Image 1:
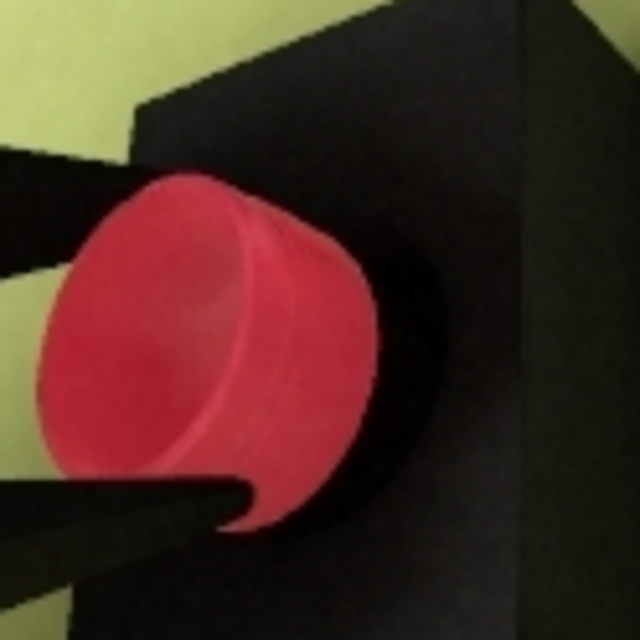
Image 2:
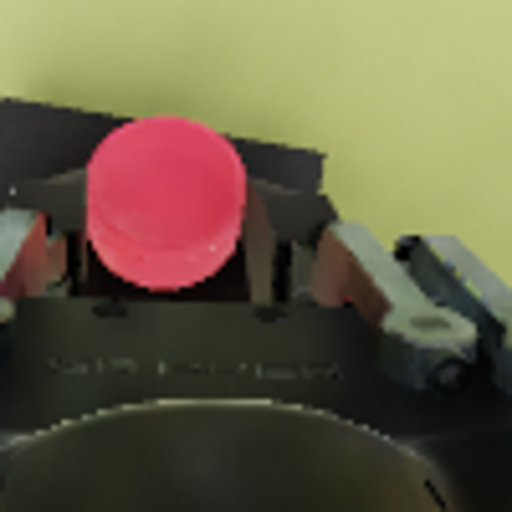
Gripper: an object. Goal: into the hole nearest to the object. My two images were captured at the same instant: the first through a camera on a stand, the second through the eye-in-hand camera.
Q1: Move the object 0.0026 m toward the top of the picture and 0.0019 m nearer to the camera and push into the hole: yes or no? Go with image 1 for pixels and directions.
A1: No. Swing the object's tail end 4° toward the top of the picture and 3° nearer to the camera, pivoting on its leading end. Then make that move, and push it straight in.
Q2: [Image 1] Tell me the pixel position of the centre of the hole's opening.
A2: (302, 372)
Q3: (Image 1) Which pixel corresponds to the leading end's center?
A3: (270, 384)
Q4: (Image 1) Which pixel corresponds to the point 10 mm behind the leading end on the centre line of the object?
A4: (198, 354)
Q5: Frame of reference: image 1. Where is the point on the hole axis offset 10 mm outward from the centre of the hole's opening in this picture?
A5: (238, 338)
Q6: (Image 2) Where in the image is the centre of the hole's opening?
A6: (160, 217)
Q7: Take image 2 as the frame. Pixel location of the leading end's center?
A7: (163, 225)
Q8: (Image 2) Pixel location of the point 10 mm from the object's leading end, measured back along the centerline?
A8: (164, 201)
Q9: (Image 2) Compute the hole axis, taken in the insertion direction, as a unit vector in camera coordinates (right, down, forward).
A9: [0.02, 0.62, 0.78]
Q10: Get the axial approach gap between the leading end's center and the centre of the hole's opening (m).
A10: 0.0014 m
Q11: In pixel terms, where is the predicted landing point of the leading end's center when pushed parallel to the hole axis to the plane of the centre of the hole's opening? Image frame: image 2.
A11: (163, 229)
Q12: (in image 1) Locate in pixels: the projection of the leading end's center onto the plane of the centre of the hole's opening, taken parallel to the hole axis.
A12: (279, 388)
